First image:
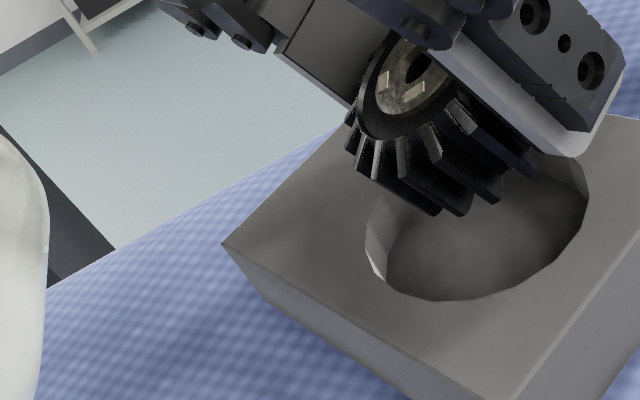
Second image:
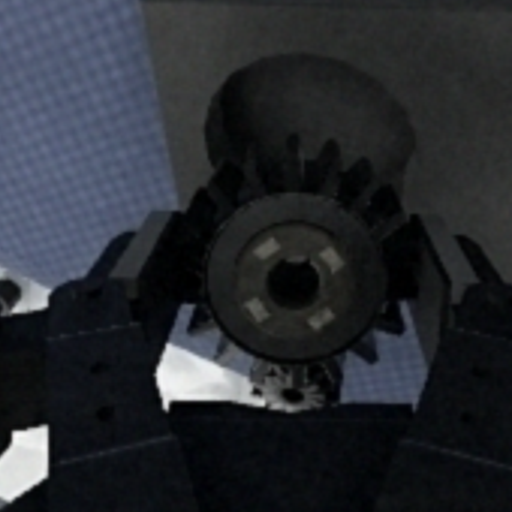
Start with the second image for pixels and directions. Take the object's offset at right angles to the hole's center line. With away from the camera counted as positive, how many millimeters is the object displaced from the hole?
13.3 mm
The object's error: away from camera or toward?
Away from the camera.
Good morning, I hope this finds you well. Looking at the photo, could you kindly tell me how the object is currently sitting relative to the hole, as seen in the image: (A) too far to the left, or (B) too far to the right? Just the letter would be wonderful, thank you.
B
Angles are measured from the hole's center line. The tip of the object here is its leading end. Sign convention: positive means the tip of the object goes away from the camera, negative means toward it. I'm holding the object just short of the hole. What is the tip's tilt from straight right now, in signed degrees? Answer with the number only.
23
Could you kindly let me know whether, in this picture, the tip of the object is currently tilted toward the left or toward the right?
The tip is tilted toward the left.
